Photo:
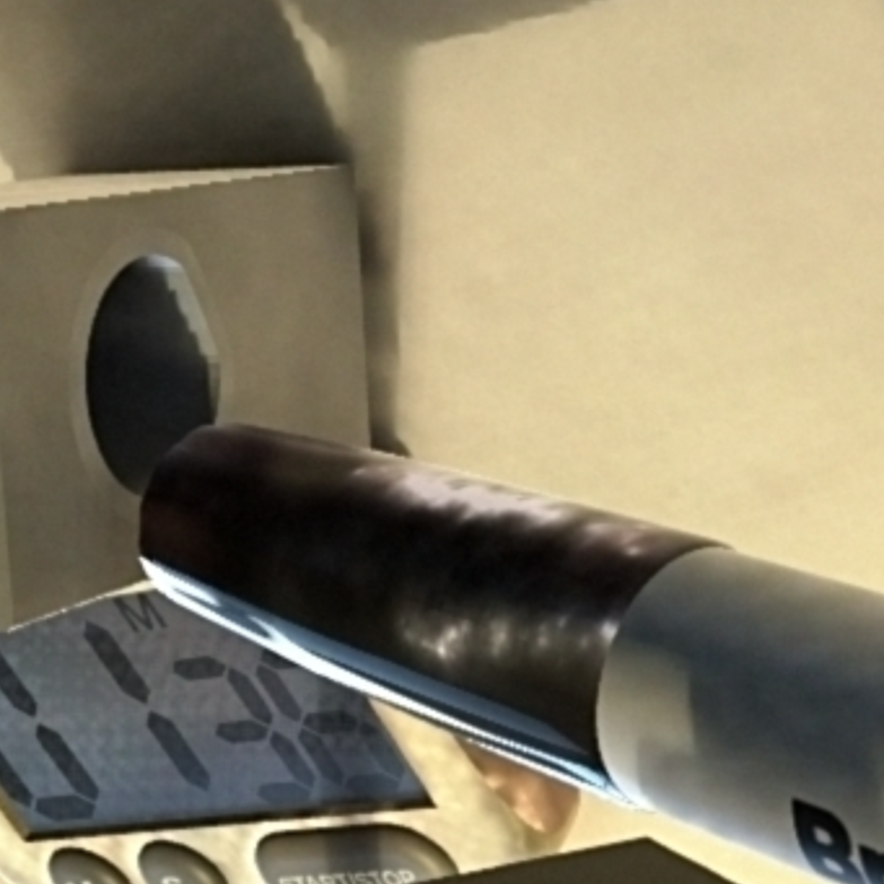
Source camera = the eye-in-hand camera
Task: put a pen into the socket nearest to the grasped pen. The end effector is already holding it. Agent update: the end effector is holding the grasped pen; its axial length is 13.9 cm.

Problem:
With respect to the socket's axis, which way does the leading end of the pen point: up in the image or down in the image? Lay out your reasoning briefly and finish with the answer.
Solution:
Leading end at x=208, y=513
50 mm back along its center line: x=667, y=671
If it were straight, that would be at x=794, y=536
The difference has a component of 129.1 px down in the image
At about 14.29 px/mm, that's 129.1 / 14.29 = 9.0 mm
Its rear end leans asin(9.0 / 50) = 10° that way, so its leading end points up in the image
=> up

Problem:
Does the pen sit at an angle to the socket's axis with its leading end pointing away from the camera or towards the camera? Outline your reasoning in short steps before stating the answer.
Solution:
If it were straight, the pen would be seen about 58° from end-on
It's seen about 41° from end-on
Its rear end leans 58 - 41 = 17° towards the camera, so its leading end points away from the camera
=> away

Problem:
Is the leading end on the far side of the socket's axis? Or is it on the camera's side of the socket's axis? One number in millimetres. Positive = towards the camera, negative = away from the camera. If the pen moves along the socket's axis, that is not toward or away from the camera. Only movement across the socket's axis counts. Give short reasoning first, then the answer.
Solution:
Leading end at x=208, y=513, socket at x=155, y=377
Gap along the axis ≈ 6.8 mm
Pushed straight in, it lands at x=138, y=510
Its miss has a component of 14.2 px towards the camera
Scale that way ≈ 6.69 px/mm
Offset = 14.2 / 6.69 = 2.1 mm
=> 2.1

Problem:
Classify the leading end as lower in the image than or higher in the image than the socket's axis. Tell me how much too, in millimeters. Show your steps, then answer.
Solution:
Leading end at x=208, y=513, socket at x=155, y=377
Gap along the axis ≈ 6.8 mm
Pushed straight in, it lands at x=138, y=510
Its miss has a component of 134.2 px down in the image
Scale that way ≈ 12.03 px/mm
Offset = 134.2 / 12.03 = 11.2 mm
=> lower, 11.2 mm
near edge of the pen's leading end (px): x=133, y=507
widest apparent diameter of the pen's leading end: 190 px
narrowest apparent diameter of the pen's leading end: 143 px
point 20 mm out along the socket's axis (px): x=365, y=378
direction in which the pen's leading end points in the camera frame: [-0.66, -0.21, 0.73]
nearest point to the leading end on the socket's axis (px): x=225, y=377
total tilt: 21°
